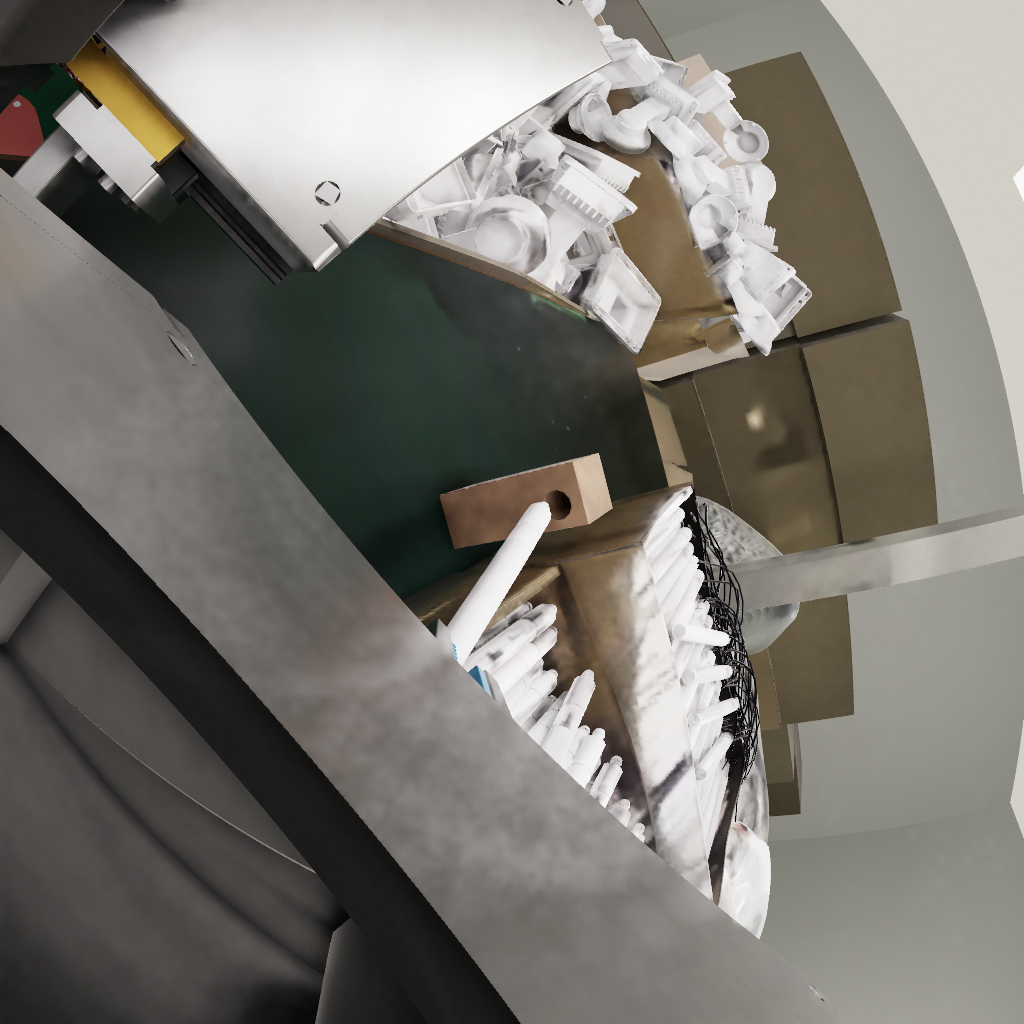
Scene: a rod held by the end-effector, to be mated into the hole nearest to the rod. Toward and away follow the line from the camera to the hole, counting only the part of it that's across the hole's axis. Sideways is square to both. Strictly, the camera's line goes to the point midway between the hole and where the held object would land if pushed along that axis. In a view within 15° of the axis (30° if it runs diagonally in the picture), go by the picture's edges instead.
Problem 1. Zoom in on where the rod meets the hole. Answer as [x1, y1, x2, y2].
[480, 430, 610, 560]
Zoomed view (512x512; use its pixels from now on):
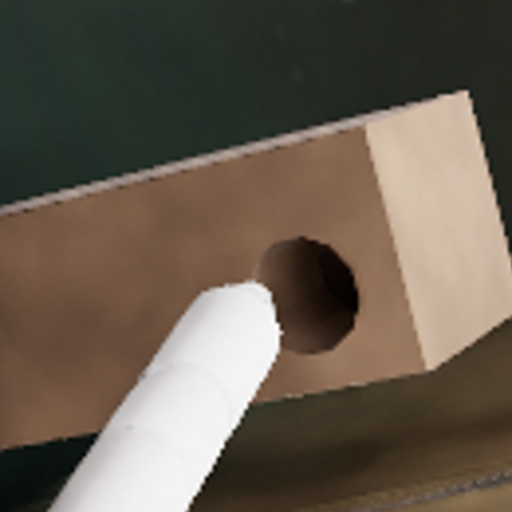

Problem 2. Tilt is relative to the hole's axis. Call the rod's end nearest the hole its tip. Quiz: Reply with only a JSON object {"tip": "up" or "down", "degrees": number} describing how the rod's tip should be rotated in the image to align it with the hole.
{"tip": "down", "degrees": 15.1}

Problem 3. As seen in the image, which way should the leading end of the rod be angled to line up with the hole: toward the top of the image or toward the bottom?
bottom

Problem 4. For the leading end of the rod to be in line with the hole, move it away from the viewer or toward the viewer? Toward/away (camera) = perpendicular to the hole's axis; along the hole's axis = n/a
away

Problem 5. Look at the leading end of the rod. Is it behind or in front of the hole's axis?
in front

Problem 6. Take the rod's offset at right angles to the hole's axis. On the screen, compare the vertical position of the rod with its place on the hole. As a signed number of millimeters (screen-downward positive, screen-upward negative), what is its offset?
-2.3 mm

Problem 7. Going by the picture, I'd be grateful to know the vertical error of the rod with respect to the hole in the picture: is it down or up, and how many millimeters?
Up, 2.3 mm

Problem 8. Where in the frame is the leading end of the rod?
(251, 301)

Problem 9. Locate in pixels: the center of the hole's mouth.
(303, 296)

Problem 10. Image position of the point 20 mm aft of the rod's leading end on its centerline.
(203, 376)

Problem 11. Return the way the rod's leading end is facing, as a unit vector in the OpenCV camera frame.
[0.32, -0.43, 0.85]

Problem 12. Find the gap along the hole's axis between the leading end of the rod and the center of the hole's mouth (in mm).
24.4

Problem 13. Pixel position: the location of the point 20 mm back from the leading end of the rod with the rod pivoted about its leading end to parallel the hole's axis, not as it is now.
(177, 337)

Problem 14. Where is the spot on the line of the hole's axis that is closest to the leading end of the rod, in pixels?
(224, 336)

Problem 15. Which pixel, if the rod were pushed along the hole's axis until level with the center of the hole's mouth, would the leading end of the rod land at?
(328, 264)
